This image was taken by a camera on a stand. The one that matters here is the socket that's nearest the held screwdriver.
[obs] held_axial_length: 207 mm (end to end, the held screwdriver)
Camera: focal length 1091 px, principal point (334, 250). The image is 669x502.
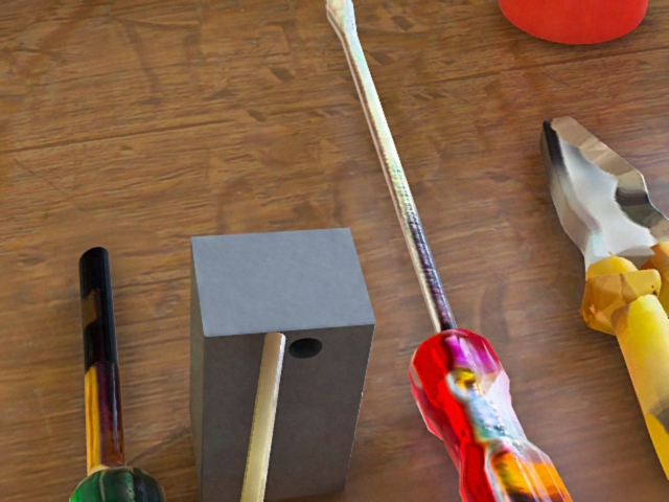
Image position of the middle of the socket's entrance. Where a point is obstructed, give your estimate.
(305, 348)
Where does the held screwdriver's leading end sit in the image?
(275, 335)
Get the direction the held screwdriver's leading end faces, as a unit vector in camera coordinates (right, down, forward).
[0.15, -0.84, 0.52]
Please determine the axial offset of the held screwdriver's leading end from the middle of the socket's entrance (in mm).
3.1 mm
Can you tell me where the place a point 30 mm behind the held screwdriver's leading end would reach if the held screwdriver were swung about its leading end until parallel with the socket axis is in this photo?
(298, 450)
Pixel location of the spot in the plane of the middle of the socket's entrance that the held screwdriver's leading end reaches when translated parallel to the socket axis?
(273, 325)
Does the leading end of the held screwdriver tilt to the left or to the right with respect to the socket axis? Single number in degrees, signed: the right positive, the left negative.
20.2
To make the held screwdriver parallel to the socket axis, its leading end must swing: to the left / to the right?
left
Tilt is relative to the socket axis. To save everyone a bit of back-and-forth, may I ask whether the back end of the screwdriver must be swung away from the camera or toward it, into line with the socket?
Toward
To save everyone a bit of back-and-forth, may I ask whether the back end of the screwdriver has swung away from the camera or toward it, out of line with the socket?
Away
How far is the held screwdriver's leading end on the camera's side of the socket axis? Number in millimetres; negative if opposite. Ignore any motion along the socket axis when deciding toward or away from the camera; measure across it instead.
10.2
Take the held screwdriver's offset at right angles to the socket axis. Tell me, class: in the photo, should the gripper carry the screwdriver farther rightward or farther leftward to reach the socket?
It should carry it farther rightward.
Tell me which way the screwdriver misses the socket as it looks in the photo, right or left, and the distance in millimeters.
Left, 5.8 millimeters
